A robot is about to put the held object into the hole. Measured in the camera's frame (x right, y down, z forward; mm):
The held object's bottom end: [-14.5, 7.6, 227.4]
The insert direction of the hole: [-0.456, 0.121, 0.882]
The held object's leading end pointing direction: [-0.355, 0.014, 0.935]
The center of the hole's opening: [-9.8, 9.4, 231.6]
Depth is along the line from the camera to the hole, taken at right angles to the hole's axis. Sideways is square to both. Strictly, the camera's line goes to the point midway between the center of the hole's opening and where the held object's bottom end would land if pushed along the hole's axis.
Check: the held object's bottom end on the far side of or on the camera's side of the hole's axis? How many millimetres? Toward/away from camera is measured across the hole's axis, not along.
camera's side, 6 mm
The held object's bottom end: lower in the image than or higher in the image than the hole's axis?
higher
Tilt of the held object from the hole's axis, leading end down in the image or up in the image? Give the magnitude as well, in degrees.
up, 5°
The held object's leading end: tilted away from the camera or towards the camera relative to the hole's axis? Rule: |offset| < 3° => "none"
away
